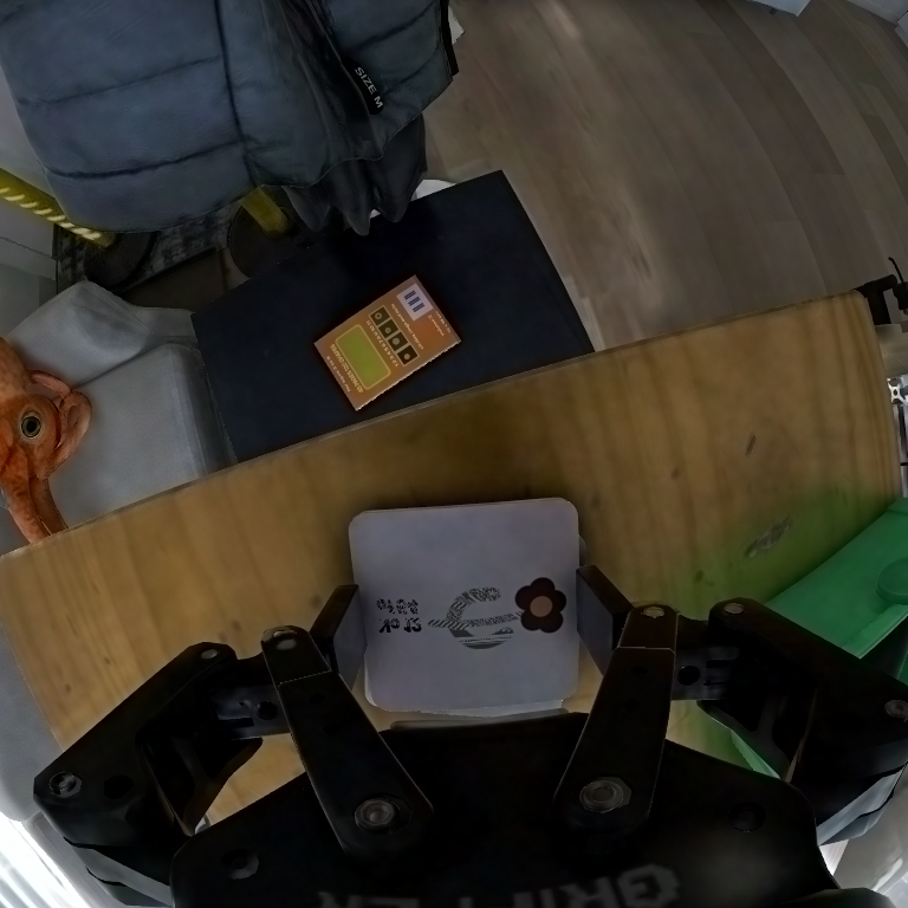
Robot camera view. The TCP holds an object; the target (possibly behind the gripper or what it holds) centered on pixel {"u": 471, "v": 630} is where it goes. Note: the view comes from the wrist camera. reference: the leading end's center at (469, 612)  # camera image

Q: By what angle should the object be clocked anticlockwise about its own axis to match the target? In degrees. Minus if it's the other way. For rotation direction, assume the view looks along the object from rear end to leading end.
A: -9

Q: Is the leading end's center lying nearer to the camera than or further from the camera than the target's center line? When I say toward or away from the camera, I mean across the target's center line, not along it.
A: Nearer

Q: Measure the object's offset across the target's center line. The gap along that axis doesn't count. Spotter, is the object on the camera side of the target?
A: Yes

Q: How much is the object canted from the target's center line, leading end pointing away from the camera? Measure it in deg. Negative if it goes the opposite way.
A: 0

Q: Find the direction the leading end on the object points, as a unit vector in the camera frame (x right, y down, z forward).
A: [0.01, -0.05, 1.00]

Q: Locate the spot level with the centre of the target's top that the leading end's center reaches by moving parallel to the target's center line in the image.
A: (469, 609)

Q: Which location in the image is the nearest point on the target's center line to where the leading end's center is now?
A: (471, 633)
